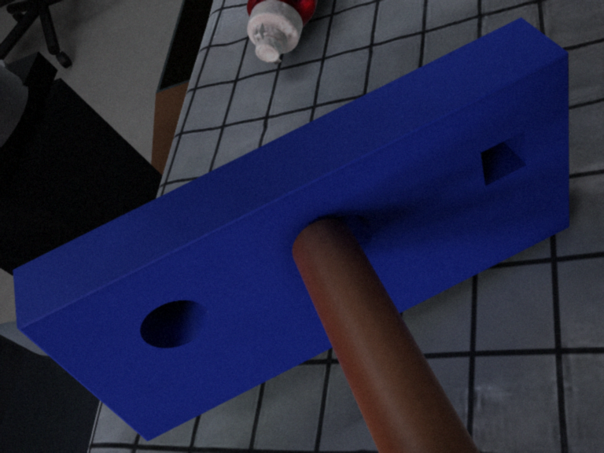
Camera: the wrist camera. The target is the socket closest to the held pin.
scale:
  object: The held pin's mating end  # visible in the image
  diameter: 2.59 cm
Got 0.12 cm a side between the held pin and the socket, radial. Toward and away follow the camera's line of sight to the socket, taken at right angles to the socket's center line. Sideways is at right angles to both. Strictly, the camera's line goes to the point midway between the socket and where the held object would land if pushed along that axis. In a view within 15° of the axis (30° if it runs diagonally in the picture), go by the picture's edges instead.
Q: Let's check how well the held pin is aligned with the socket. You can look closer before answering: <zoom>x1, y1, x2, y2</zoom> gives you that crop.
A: <zoom>210, 160, 500, 450</zoom>
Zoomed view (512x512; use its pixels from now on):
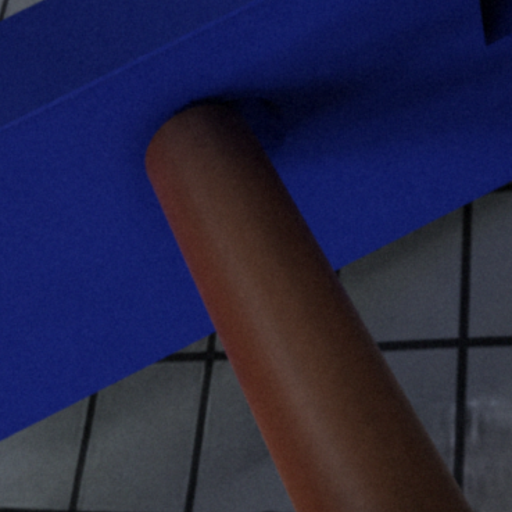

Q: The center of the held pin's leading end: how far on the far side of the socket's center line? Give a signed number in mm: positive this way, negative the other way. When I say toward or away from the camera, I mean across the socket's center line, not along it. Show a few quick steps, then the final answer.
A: Leading end at (197, 148), socket at (231, 144)
Gap along the axis ≈ 3.0 mm
Pushed straight in, it lands at (193, 140)
Its miss has a component of 22.2 px to the near side
Scale that way ≈ 2.86 px/mm
Offset = 22.2 / 2.86 = 7.8 mm
So: -7.8

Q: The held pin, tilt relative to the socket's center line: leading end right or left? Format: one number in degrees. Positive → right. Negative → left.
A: 1

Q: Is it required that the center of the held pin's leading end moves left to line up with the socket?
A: No

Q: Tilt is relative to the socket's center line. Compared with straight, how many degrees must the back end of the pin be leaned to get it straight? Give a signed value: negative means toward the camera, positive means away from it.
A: +7°

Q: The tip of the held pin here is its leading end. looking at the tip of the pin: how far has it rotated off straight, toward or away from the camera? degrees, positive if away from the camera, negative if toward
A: +7°

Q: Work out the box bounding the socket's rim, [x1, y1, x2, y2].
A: [174, 96, 286, 188]

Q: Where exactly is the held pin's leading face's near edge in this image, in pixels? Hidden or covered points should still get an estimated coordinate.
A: (176, 111)

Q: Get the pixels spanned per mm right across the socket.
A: 4.3

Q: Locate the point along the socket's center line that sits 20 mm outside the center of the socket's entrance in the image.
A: (265, 202)

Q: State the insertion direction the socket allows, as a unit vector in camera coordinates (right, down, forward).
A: [-0.34, -0.64, 0.69]

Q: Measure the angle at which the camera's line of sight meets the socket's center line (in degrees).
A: 49°
